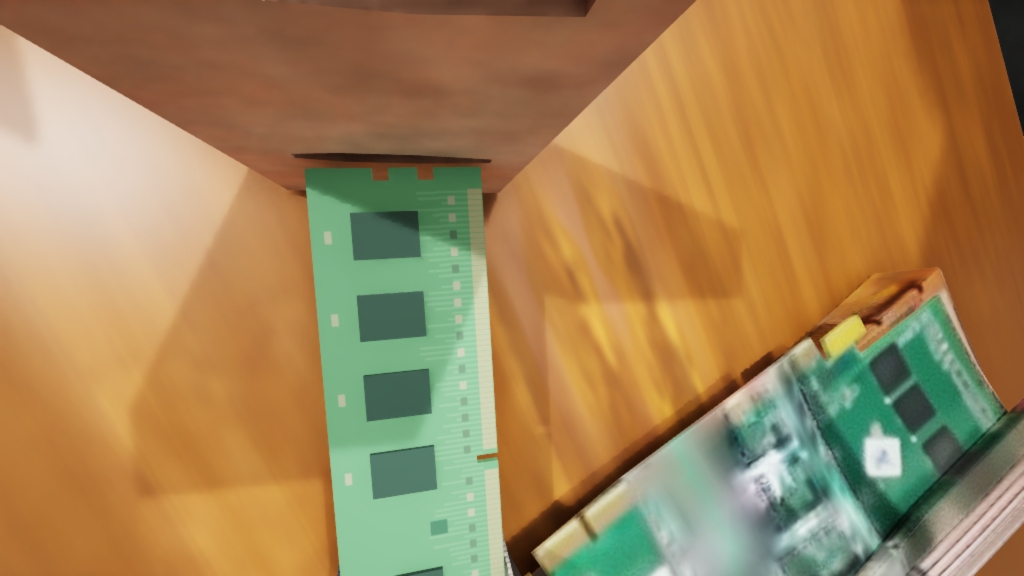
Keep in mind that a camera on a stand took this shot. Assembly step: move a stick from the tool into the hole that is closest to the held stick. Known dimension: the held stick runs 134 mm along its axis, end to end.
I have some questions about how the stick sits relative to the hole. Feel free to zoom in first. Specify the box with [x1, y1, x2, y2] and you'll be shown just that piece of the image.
[100, 20, 650, 570]
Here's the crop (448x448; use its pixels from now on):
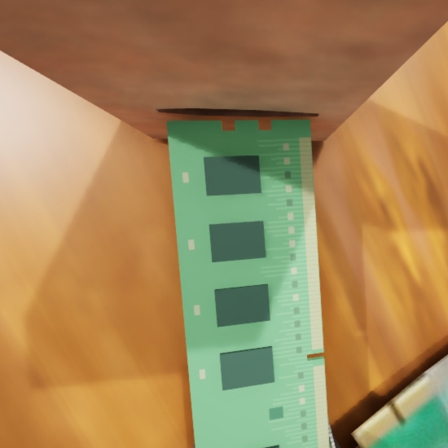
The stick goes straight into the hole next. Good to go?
Not yet. Shift the stick 2.0 mm closer to the camera. Then guide it straight in.
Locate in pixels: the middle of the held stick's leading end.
[241, 119]
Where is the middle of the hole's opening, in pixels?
[241, 113]
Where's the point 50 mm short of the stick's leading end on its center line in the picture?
[254, 343]
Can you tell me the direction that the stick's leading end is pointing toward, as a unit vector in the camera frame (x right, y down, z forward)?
[-0.04, -1.00, -0.06]
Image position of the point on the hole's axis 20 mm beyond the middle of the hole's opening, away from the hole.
[245, 207]
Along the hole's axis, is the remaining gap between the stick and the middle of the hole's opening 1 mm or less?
Yes
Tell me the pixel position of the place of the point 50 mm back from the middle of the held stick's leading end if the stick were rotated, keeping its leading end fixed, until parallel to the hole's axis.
[249, 344]
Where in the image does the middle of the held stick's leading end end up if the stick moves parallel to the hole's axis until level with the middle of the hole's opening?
[241, 115]
